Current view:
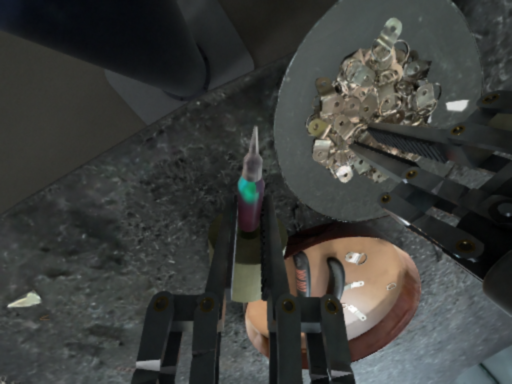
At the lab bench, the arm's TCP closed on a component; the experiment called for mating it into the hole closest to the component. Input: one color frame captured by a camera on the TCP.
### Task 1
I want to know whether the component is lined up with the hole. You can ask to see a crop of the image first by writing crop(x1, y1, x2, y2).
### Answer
crop(190, 140, 310, 260)
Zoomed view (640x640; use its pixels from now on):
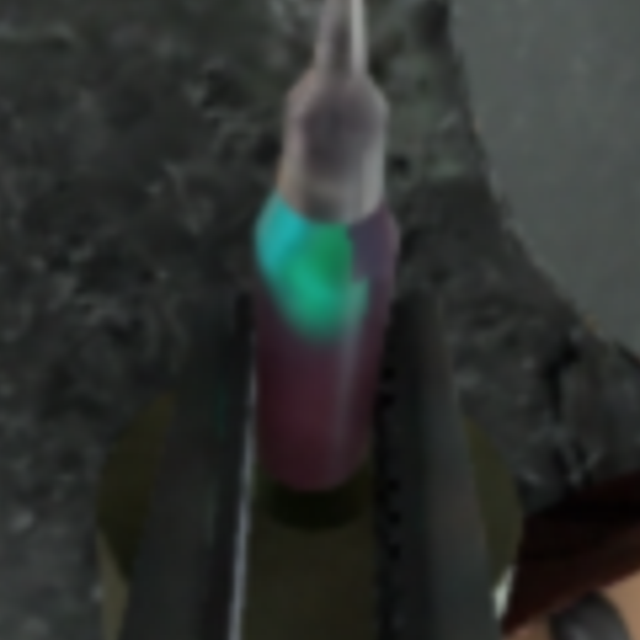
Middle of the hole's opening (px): (311, 484)
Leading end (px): (310, 445)
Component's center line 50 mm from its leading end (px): (329, 196)
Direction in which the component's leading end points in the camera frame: [-0.07, 0.70, 0.71]
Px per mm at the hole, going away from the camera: 4.5
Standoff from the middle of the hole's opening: 10.0 mm
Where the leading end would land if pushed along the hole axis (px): (306, 493)
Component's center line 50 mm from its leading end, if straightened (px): (335, 146)
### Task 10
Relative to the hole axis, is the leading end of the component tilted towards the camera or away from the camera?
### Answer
Away
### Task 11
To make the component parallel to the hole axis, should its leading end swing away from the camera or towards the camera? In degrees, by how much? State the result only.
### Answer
Towards, 13°
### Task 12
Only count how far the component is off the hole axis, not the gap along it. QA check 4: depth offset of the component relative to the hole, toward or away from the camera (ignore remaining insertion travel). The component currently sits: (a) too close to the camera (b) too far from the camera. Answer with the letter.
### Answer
a
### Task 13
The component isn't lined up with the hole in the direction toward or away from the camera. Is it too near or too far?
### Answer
Too near
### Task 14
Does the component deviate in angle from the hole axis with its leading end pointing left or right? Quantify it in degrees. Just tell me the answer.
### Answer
0°
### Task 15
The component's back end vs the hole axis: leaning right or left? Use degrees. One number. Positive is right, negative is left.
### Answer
0
